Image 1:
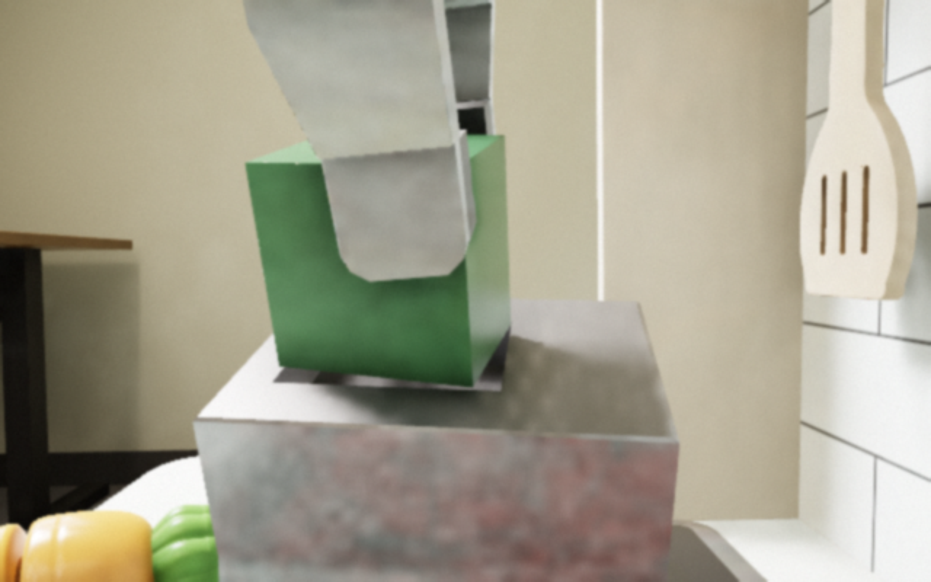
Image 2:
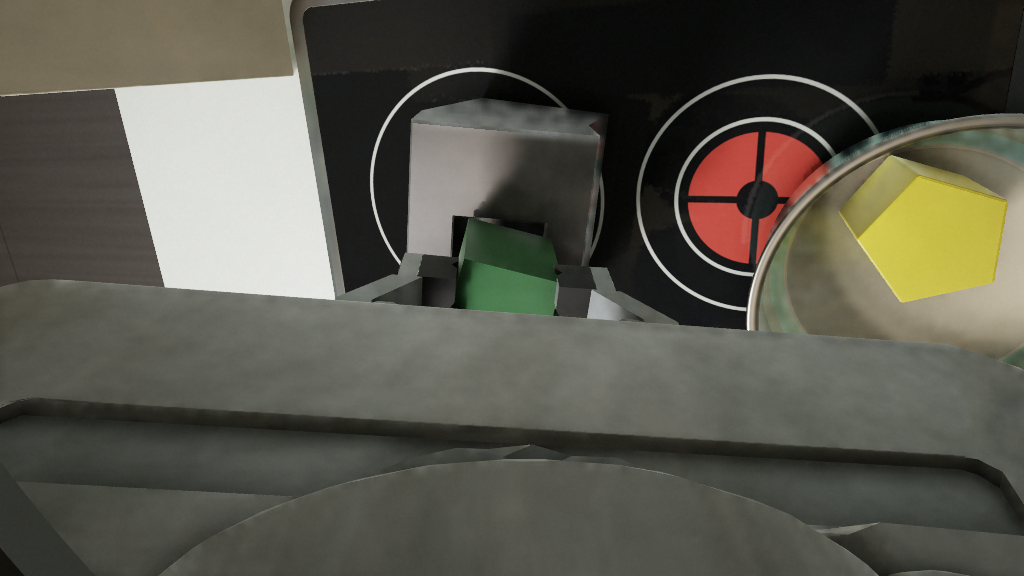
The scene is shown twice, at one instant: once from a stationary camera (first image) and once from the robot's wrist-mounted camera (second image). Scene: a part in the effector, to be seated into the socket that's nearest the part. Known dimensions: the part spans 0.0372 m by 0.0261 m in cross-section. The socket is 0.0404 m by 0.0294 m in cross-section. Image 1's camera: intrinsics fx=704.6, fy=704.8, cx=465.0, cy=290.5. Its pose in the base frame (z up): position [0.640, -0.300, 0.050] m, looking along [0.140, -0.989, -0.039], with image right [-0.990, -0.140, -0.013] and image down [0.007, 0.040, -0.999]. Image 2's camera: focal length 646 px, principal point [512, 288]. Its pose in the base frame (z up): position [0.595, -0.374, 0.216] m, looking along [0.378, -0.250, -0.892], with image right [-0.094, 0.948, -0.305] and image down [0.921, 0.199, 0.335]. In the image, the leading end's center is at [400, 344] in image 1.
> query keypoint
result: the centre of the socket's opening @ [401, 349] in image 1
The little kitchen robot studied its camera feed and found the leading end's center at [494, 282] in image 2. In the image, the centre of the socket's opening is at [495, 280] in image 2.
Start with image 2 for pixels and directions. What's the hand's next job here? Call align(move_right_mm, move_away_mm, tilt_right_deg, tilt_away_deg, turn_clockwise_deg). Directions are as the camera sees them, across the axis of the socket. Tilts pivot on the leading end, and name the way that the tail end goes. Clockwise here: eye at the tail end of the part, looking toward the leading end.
align(0.1, -0.2, -1, -1, -10)

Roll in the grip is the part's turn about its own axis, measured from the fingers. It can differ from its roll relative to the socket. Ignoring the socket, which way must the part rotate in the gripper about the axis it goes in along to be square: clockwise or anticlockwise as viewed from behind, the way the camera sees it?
anticlockwise

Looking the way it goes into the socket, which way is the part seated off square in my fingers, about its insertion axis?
Clockwise

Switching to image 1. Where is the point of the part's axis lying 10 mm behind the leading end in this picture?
[395, 296]

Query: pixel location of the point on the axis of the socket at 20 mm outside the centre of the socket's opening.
[395, 250]

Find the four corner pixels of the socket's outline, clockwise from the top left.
[323, 317], [511, 322], [500, 390], [271, 382]

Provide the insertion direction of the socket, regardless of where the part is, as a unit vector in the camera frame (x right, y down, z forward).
[0.03, 0.93, 0.36]

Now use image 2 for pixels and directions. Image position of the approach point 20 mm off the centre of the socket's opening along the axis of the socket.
[494, 304]

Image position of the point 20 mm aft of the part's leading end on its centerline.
[494, 308]

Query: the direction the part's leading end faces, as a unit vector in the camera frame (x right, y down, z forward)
[-0.03, -0.38, 0.93]

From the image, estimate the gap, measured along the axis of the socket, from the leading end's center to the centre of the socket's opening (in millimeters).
1 mm

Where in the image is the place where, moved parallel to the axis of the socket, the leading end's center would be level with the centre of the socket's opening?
[494, 281]

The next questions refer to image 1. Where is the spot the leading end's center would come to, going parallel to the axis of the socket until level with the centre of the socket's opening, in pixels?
[400, 349]
